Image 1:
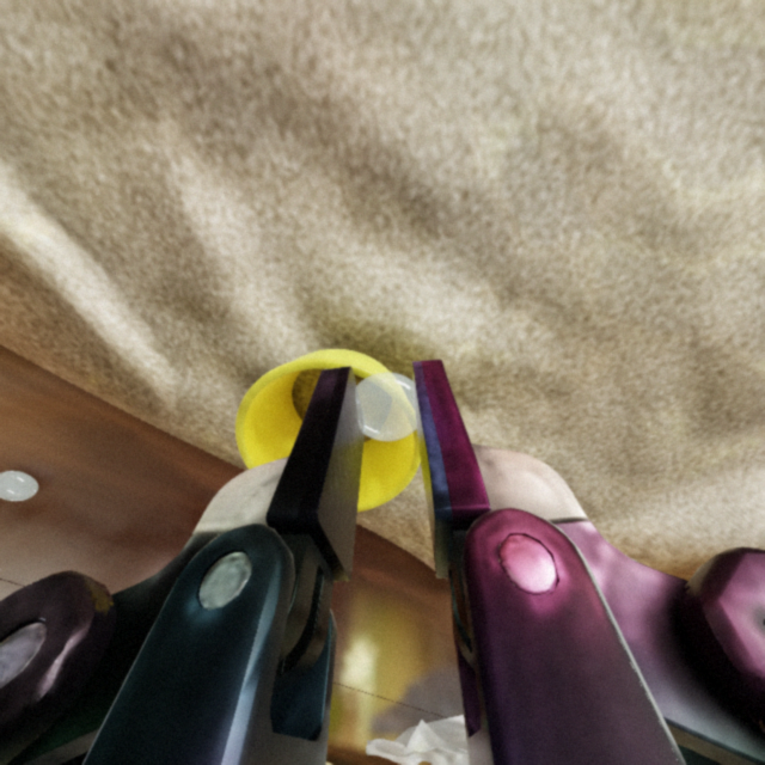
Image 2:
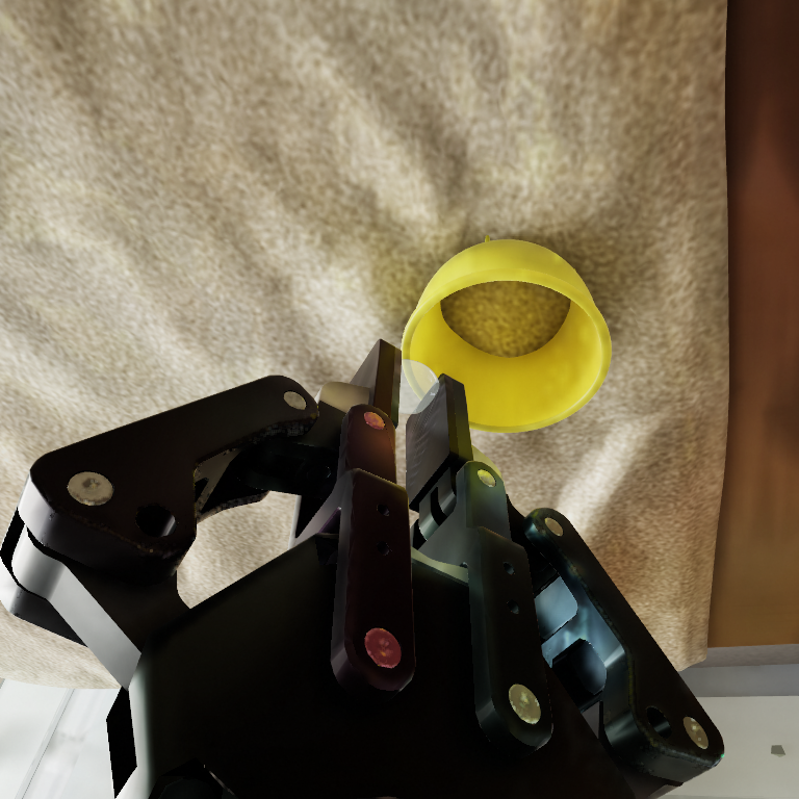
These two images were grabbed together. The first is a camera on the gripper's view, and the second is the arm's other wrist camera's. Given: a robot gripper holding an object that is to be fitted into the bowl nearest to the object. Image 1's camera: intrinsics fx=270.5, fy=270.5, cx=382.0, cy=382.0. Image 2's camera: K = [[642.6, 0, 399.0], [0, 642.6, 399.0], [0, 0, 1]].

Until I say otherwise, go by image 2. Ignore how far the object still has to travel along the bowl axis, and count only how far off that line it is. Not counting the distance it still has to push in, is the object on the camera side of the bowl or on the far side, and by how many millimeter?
On the far side, 5.4 mm.
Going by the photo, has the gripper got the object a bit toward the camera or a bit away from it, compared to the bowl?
A bit away from the camera, 5.4 mm.
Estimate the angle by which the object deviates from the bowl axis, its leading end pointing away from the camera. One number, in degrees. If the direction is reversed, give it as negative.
1
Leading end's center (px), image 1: (386, 401)
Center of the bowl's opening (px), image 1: (328, 448)
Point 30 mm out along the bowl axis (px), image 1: (298, 538)
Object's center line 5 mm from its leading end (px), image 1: (386, 411)
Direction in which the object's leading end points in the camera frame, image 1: [0.02, -0.43, 0.90]
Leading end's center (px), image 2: (407, 380)
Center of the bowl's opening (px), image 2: (503, 362)
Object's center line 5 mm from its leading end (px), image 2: (405, 391)
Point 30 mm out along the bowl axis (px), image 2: (502, 438)
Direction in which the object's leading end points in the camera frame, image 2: [0.12, -0.67, 0.73]
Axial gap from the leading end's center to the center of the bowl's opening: 5.2 mm
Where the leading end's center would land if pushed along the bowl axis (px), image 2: (409, 368)
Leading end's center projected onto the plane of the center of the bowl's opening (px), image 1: (387, 392)
